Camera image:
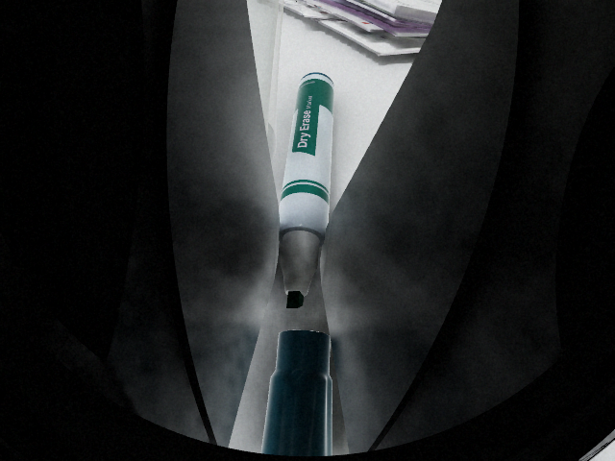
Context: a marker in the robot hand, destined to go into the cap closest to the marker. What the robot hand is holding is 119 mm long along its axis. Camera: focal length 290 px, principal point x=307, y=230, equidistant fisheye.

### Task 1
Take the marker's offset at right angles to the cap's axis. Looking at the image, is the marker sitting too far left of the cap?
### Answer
Yes
